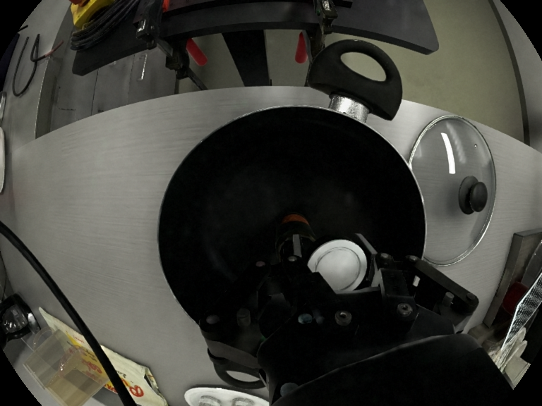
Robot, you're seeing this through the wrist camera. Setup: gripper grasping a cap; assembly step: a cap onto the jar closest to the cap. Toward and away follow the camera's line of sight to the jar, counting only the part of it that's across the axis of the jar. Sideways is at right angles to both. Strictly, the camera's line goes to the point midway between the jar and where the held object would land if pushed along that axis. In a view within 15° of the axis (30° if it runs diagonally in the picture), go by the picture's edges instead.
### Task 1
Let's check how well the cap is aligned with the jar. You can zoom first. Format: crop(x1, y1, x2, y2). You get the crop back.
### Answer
crop(270, 170, 420, 320)
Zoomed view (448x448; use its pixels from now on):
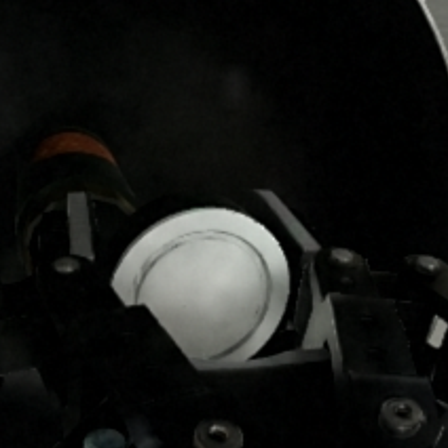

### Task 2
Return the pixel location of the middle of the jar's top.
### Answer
(85, 253)

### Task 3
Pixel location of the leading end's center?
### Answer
(185, 274)

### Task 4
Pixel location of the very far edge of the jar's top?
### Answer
(106, 304)

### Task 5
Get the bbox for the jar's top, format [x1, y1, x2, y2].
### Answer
[21, 193, 148, 309]

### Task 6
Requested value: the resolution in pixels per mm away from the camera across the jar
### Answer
3.2

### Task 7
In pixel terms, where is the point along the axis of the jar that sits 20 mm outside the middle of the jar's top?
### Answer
(92, 284)

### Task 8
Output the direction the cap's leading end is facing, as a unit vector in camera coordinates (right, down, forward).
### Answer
[0.05, -0.11, 0.99]

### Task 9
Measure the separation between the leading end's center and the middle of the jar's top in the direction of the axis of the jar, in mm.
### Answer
35.8

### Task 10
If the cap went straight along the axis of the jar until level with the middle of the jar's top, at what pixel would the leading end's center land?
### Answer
(155, 221)

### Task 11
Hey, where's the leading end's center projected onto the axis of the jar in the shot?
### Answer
(99, 313)

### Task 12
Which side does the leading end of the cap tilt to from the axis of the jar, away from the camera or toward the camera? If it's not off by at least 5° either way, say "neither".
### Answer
neither

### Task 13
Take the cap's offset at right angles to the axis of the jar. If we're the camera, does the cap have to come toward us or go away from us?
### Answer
away from us
